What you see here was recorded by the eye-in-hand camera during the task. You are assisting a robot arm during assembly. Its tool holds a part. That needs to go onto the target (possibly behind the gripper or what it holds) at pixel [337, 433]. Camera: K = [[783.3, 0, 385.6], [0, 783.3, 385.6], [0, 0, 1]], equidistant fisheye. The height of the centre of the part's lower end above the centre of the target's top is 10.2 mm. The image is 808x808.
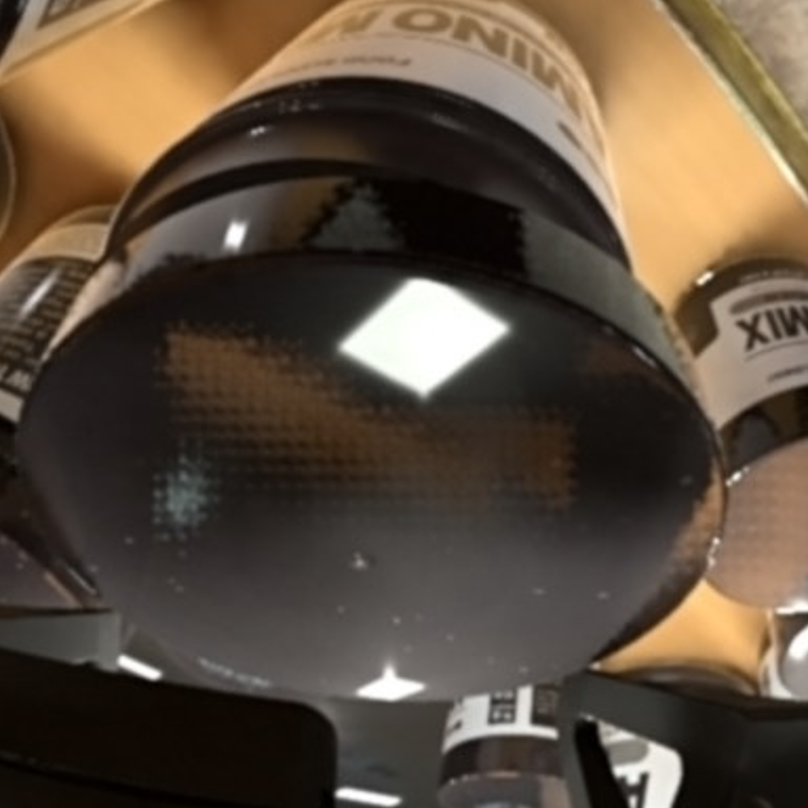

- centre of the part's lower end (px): (371, 474)
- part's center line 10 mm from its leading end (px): (366, 517)
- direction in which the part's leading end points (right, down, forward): [0.07, -0.69, 0.72]
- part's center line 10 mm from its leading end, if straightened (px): (361, 513)
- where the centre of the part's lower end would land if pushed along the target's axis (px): (381, 438)
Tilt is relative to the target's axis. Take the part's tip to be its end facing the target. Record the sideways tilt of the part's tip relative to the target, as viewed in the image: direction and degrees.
Left, 6°
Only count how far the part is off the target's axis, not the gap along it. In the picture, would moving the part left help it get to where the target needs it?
Yes
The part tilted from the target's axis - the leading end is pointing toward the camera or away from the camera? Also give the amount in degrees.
4° toward
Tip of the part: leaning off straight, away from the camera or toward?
Toward
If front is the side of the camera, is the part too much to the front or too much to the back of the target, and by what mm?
Too much to the front, 2.1 mm.
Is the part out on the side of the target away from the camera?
No
